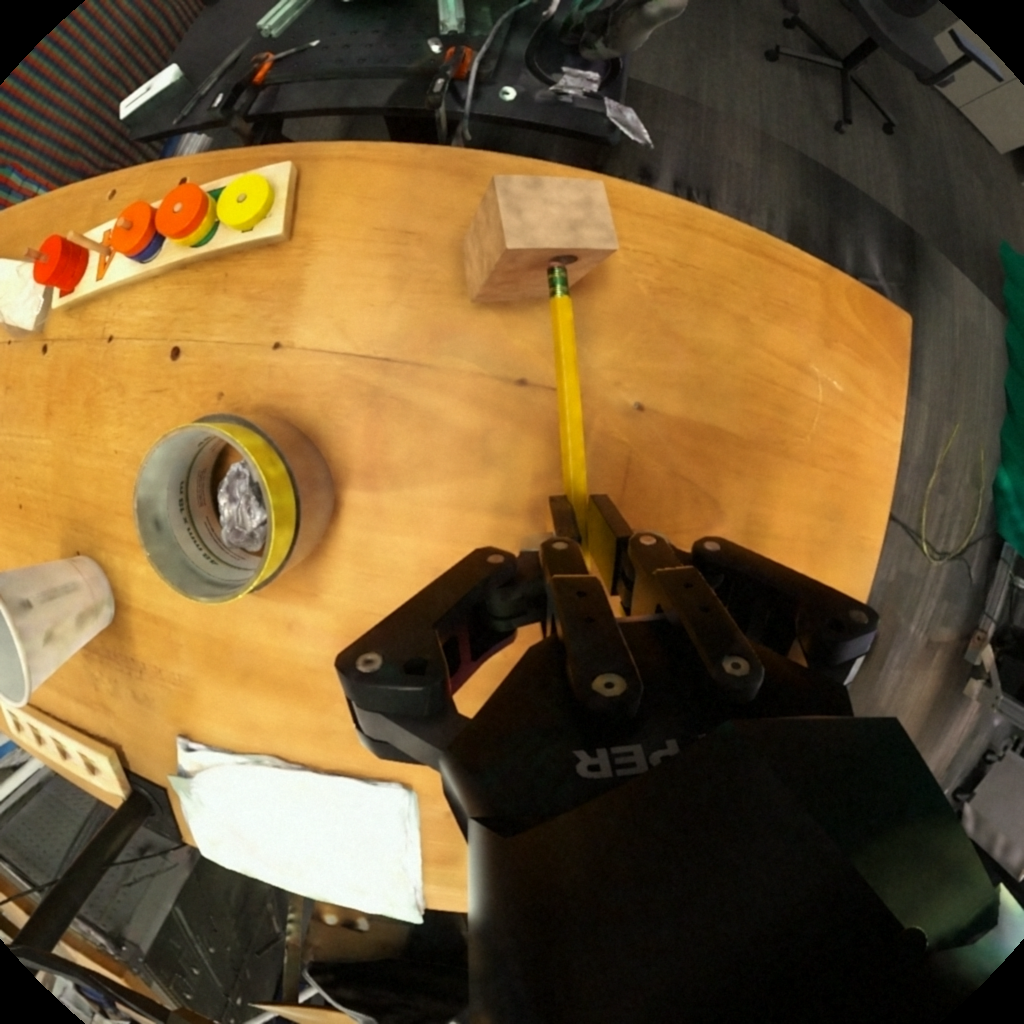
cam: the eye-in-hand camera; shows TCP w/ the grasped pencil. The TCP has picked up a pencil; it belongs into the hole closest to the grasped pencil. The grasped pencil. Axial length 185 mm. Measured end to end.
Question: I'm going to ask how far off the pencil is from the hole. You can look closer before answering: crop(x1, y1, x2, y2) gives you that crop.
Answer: crop(510, 230, 610, 330)
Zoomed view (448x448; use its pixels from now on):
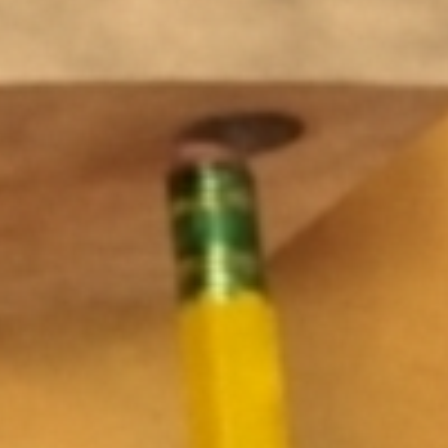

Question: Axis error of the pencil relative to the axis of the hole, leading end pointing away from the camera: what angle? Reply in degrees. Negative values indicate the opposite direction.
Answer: 13

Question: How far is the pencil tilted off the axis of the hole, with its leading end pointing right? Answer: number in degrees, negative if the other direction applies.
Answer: 4

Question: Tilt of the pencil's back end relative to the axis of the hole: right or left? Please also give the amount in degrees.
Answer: Left, 4°

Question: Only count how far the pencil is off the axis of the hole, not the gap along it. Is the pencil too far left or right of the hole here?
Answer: left

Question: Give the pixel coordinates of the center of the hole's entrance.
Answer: (236, 137)

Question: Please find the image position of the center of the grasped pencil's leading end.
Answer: (207, 148)

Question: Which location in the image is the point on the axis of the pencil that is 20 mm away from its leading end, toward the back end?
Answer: (225, 325)

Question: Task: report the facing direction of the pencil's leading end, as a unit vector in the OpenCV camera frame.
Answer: [-0.05, -1.00, 0.03]

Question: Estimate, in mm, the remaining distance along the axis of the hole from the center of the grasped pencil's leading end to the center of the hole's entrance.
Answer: 0.7 mm

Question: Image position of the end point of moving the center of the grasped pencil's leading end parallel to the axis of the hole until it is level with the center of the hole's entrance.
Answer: (205, 142)

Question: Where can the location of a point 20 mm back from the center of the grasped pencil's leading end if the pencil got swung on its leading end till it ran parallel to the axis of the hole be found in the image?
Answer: (243, 339)

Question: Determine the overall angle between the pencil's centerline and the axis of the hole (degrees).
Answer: 13°
